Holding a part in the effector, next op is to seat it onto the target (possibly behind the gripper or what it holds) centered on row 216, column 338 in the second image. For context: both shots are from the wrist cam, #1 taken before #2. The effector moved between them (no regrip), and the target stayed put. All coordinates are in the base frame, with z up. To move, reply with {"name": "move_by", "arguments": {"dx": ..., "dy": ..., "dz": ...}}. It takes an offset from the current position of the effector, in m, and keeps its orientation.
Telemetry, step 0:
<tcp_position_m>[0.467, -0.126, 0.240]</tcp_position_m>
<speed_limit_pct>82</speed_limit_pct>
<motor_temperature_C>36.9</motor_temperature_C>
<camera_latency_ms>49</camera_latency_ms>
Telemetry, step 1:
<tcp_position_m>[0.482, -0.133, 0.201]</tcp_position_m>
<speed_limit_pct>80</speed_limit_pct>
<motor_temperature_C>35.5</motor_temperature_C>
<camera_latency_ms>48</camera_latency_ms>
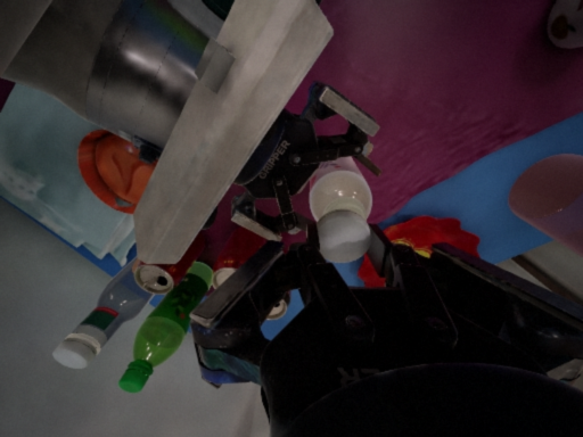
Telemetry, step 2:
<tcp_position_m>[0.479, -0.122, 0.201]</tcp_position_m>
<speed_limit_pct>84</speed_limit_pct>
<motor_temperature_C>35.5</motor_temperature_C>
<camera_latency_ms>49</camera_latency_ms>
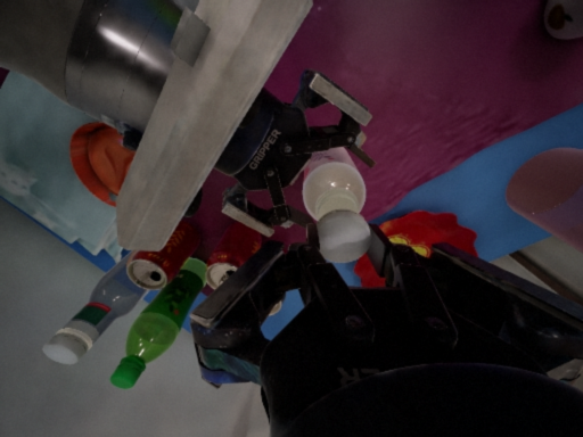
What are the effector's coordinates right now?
[0.479, -0.122, 0.201]
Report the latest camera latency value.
49 ms
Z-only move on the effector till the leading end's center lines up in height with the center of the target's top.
{"name": "move_by", "arguments": {"dx": 0.000, "dy": 0.000, "dz": -0.032}}
